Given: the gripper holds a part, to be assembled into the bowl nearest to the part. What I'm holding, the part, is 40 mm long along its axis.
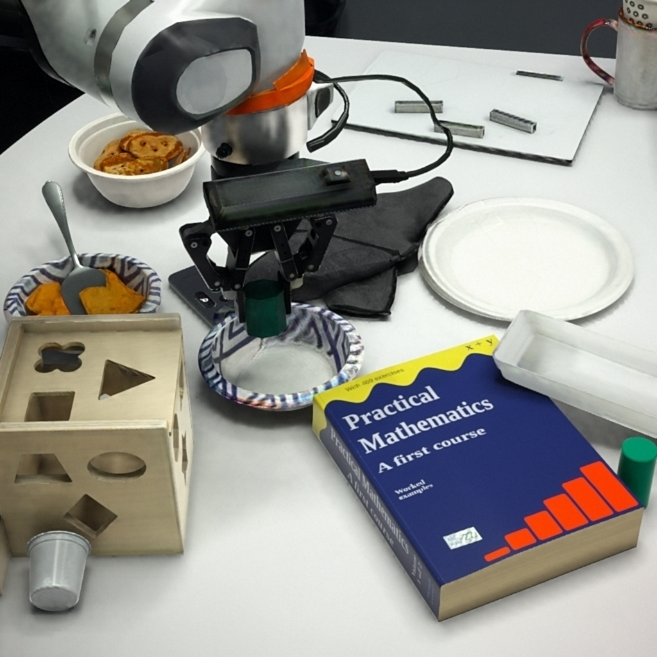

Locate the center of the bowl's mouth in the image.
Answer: [280, 349]
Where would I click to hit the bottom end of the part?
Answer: [265, 327]
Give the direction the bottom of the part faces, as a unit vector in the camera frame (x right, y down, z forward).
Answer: [0.06, 0.86, 0.50]
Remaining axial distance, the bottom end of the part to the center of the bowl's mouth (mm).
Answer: 22.3 mm
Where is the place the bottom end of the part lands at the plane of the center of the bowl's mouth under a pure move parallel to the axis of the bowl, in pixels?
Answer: [266, 346]
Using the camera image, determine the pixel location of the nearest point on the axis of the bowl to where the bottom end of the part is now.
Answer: [279, 330]
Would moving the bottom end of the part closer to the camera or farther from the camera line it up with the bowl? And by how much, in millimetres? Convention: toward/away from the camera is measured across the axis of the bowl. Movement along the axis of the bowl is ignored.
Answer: closer, 5.3 mm
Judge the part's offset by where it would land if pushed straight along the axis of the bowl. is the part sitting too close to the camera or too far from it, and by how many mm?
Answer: too far from the camera, 5.3 mm
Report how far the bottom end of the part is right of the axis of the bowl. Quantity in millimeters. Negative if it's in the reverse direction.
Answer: -13.0
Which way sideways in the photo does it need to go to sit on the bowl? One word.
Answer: right
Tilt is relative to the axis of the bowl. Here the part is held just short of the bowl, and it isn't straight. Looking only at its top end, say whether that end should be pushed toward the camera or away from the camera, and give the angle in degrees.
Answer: Toward the camera, 8°
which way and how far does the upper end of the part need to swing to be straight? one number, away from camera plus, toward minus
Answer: -8°
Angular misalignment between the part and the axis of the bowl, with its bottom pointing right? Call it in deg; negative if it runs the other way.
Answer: 2
